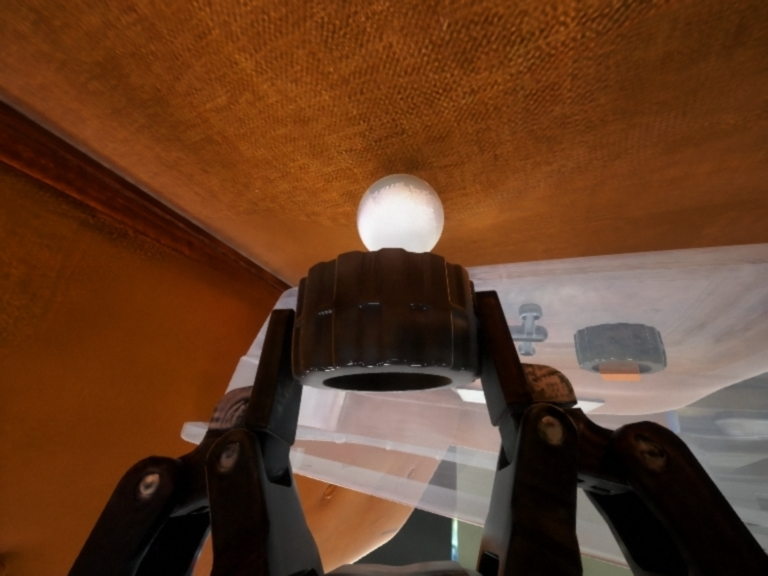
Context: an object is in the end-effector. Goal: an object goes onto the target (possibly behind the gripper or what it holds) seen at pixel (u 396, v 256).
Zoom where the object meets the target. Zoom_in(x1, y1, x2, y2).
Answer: zoom_in(310, 190, 580, 460)
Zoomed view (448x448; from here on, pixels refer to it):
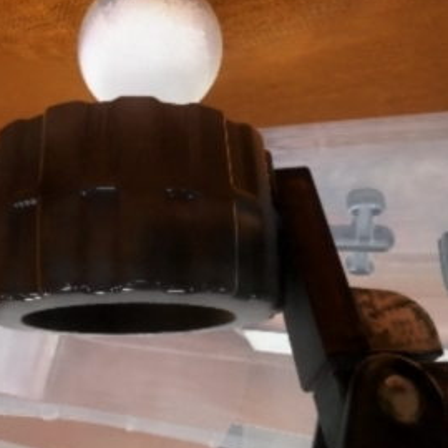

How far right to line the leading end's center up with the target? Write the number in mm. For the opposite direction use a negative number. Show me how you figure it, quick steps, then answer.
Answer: Leading end at [126, 171], target at [143, 109]
Gap along the axis ≈ 17.8 mm
Pushed straight on, it lands at [133, 102]
Its miss has a component of 11.2 px left
Scale that way ≈ 4.21 px/mm
Offset = 11.2 / 4.21 = 2.7 mm
=> 2.7

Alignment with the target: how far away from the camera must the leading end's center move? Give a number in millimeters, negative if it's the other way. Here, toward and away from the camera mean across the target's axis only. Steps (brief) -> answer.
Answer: Leading end at [126, 171], target at [143, 109]
Gap along the axis ≈ 17.8 mm
Pushed straight on, it lands at [133, 102]
Its miss has a component of 5.9 px toward the camera
Scale that way ≈ 2.29 px/mm
Offset = 5.9 / 2.29 = 2.6 mm
=> 2.6

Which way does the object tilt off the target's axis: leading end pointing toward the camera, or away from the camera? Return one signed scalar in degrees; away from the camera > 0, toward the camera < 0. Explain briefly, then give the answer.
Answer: Leading end at [126, 171]
30 mm back along its center line: [128, 312]
If it were straight, that would be at [111, 311]
The difference has a component of 0.1 px toward the camera
At about 0.83 px/mm, that's 0.1 / 0.83 = 0.1 mm
Its rear end leans asin(0.1 / 30) = 0° that way
=> 0

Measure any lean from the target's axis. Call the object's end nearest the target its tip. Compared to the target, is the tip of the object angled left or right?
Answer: Left.
